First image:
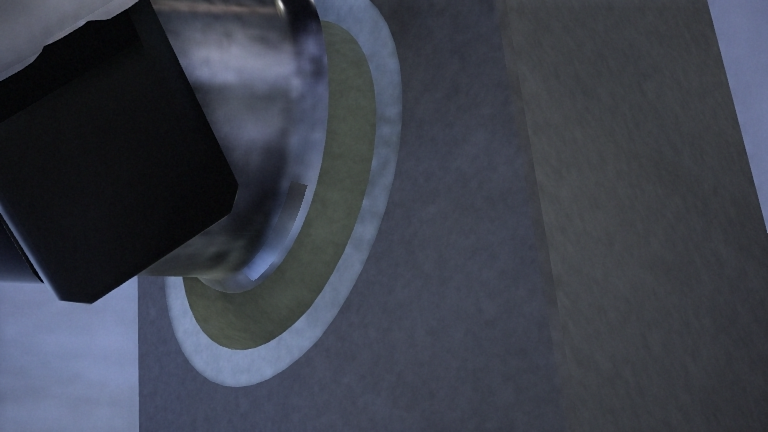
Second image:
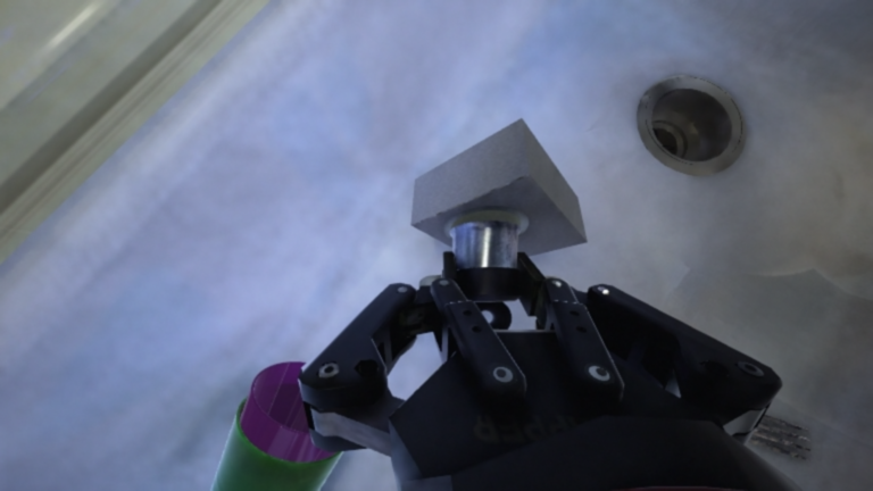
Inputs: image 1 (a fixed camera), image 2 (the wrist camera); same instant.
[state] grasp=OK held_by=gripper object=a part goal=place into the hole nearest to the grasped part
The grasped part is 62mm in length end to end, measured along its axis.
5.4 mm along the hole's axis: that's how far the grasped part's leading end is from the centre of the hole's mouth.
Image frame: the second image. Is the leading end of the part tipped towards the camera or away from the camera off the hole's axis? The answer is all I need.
Towards

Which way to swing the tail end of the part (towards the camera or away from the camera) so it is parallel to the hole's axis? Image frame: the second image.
Towards

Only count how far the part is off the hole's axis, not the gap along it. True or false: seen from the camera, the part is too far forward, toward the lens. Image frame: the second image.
True

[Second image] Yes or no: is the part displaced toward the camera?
Yes

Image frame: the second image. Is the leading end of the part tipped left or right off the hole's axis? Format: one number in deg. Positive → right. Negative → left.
1.4
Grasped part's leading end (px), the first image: (242, 124)
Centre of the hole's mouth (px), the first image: (268, 182)
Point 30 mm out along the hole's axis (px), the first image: (42, 122)
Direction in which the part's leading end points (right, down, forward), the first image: [0.83, 0.02, 0.55]
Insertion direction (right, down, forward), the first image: [0.79, 0.21, 0.58]
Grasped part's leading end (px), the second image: (484, 231)
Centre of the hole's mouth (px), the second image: (485, 228)
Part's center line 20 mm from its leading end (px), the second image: (485, 264)
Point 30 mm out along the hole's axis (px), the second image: (486, 273)
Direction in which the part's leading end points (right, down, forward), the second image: [0.03, -0.97, 0.24]
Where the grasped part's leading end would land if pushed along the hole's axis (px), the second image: (484, 223)
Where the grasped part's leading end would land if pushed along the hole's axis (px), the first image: (278, 135)
